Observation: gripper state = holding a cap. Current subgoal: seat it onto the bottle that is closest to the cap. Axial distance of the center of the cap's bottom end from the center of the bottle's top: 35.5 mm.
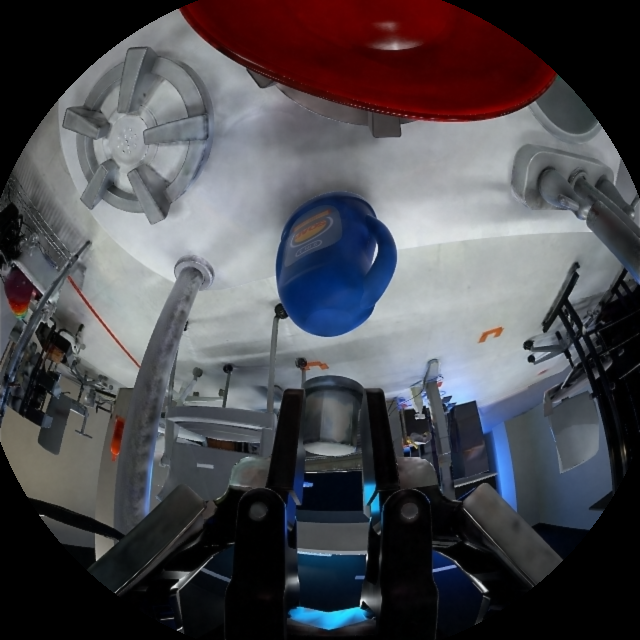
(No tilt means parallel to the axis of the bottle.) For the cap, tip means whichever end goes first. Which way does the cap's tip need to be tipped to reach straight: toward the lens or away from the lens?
Toward the lens, by 10°.
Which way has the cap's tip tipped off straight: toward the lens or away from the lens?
Away from the lens, by 10°.
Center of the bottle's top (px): [329, 323]
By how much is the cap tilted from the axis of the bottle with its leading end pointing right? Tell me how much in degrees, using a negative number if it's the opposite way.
5
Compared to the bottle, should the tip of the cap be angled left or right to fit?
Left.
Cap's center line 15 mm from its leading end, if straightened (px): [333, 429]
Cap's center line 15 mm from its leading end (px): [330, 427]
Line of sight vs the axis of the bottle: 53°
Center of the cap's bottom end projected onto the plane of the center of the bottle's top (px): [329, 321]
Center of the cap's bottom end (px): [332, 392]
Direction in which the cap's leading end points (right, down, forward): [0.09, -0.68, 0.73]
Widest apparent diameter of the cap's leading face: 65 px
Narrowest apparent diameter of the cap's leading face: 32 px
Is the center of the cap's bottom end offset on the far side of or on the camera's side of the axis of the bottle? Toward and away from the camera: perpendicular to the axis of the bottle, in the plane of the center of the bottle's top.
Camera's side
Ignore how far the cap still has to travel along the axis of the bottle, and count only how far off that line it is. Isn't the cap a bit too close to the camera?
Yes
